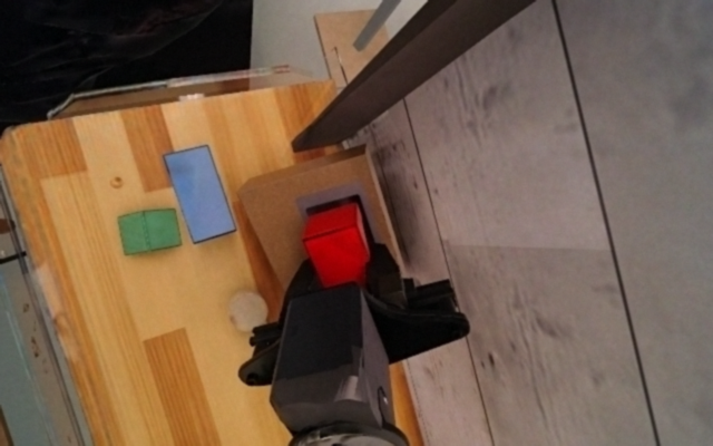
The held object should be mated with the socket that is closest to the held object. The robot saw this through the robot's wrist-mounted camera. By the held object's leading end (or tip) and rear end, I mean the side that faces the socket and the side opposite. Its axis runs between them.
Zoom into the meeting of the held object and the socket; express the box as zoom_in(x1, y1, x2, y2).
zoom_in(220, 110, 420, 310)
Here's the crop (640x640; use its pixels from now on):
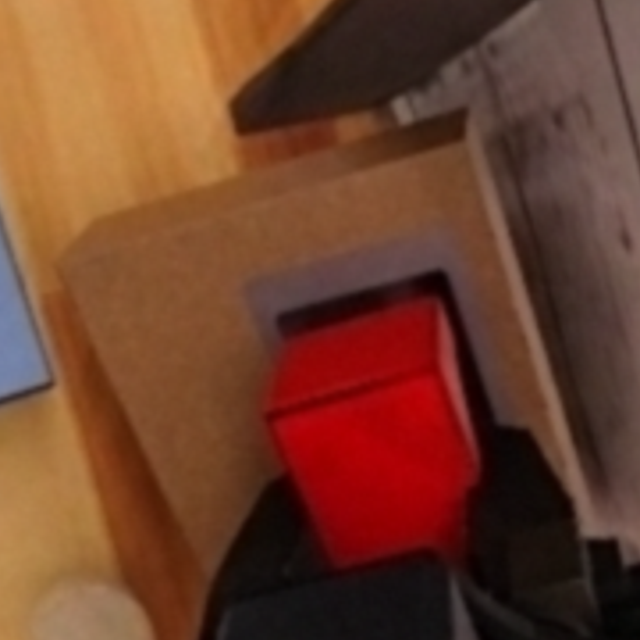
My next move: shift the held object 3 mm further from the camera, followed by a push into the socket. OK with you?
Not yet. Tilt the held object's rear end 3 degrees to the left and 3 degrees further from the camera, pivoting on its leading end. Then make that move, and slide it straight in.
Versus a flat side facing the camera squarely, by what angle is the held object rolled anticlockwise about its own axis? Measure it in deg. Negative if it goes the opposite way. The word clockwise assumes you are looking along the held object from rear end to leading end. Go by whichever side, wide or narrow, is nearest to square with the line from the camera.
+21
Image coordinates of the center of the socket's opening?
(412, 438)
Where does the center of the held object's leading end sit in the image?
(414, 460)
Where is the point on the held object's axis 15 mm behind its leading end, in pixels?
(412, 501)
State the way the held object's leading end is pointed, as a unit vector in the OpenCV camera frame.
[0.00, -0.40, 0.92]
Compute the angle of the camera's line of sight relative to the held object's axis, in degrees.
29 degrees
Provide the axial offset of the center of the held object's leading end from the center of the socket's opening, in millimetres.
13 mm
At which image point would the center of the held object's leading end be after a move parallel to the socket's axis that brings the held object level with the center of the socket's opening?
(419, 425)
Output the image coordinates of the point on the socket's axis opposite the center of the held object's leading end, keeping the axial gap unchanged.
(406, 474)
